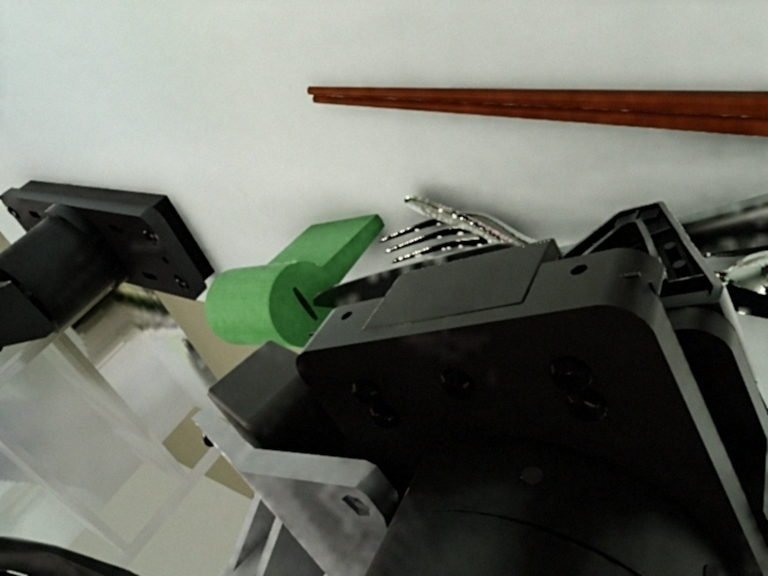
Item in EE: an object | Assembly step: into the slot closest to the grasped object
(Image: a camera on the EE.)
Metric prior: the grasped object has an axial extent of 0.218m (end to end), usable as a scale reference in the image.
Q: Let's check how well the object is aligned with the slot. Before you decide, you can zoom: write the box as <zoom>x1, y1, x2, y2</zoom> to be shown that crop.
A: <zoom>270, 250, 400, 380</zoom>
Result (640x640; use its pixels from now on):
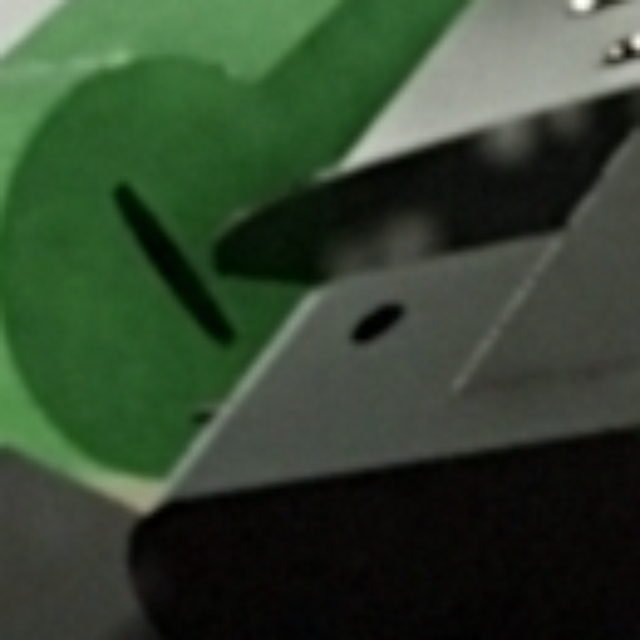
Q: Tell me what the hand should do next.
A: Swing the object's rear end 7° toward the bottom of the picture and 6° to the near side, pivoting on its leading end. Shift the object 1.9 mm to the near side. Then slide it straight in.
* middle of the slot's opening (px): (173, 268)
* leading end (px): (213, 263)
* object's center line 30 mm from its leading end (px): (471, 211)
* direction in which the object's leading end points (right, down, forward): [-0.74, 0.15, 0.65]
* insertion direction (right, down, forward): [-0.68, 0.03, 0.73]
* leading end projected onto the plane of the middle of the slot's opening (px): (192, 264)
